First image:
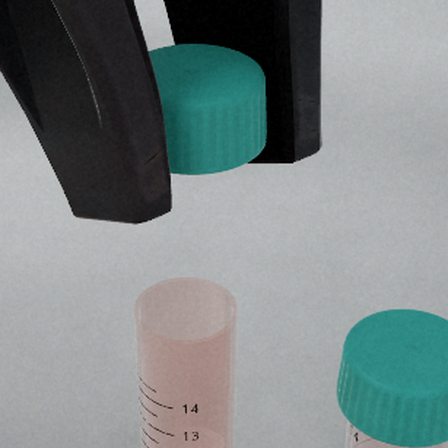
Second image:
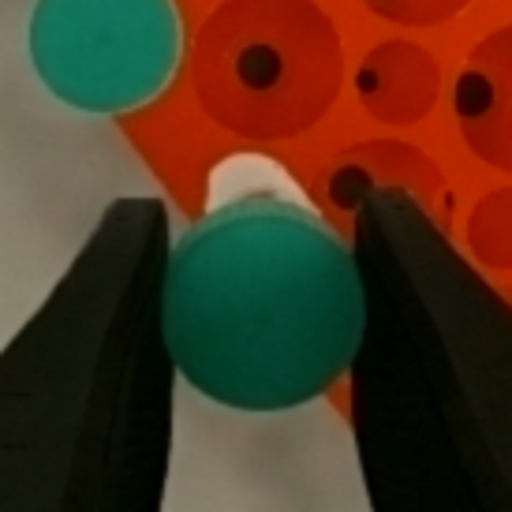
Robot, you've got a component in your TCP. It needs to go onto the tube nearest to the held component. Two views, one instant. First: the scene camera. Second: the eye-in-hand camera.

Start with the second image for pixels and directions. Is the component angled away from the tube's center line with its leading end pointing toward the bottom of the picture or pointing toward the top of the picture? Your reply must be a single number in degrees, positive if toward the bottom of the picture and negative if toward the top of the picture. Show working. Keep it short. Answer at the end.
Leading end at (261, 295)
10 mm back along its center line: (263, 315)
If it were straight, that would be at (264, 315)
The difference has a component of 0.5 px toward the bottom of the picture
At about 9.81 px/mm, that's 0.5 / 9.81 = 0.1 mm
Its tail end leans asin(0.1 / 10) = 1° that way, so its leading end points toward the top of the picture
Final answer: -1
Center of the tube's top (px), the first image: (185, 308)
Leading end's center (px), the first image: (192, 138)
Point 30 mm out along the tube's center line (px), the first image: (185, 146)
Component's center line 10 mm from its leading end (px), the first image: (193, 75)
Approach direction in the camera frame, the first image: [0.01, 0.82, 0.57]
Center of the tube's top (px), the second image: (266, 246)
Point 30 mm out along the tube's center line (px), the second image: (276, 289)
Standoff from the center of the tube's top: 30.6 mm
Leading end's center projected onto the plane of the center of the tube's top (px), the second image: (254, 249)
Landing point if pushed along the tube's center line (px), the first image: (192, 303)
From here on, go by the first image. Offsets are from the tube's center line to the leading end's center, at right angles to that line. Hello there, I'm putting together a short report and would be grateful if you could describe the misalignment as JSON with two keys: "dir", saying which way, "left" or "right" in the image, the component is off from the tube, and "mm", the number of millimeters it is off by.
{"dir": "right", "mm": 1.1}
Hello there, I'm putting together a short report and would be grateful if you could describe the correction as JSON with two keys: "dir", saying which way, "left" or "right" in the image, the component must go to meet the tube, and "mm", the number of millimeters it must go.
{"dir": "left", "mm": 1.1}
